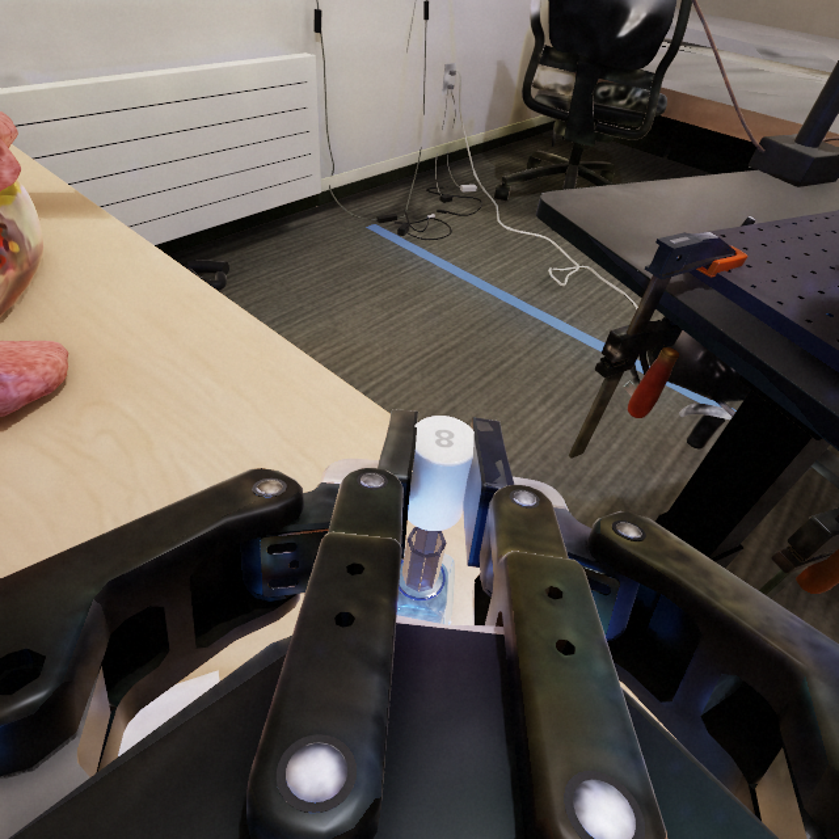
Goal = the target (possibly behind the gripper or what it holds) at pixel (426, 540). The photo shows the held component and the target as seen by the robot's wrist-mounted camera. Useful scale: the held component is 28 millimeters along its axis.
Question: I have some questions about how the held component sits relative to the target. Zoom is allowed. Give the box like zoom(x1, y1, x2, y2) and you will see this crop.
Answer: zoom(320, 410, 560, 650)
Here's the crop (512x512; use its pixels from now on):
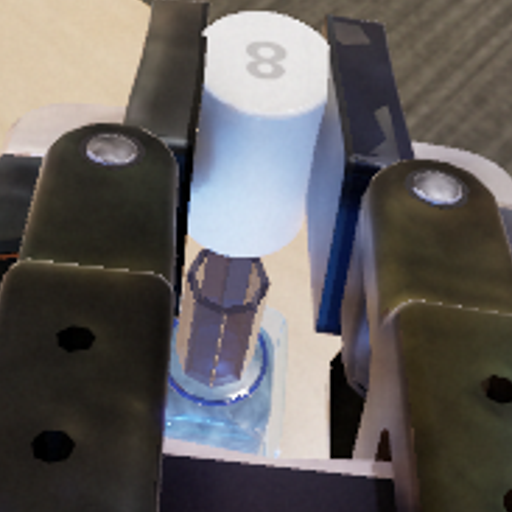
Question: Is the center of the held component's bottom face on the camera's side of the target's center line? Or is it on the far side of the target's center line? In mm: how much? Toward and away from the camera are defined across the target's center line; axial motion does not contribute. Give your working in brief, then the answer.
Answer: Lower end at (239, 201), target at (227, 278)
Gap along the axis ≈ 33.4 mm
Pushed straight on, it lands at (216, 328)
Its miss has a component of 51.9 px towards the camera
Scale that way ≈ 5.61 px/mm
Offset = 51.9 / 5.61 = 9.3 mm
So: 9.3 mm to the camera's side
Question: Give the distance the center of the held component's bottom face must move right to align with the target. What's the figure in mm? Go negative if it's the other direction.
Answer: 0.4
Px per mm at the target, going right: 6.3
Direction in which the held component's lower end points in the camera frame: [-0.10, 0.71, 0.70]
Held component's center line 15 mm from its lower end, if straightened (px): (252, 130)
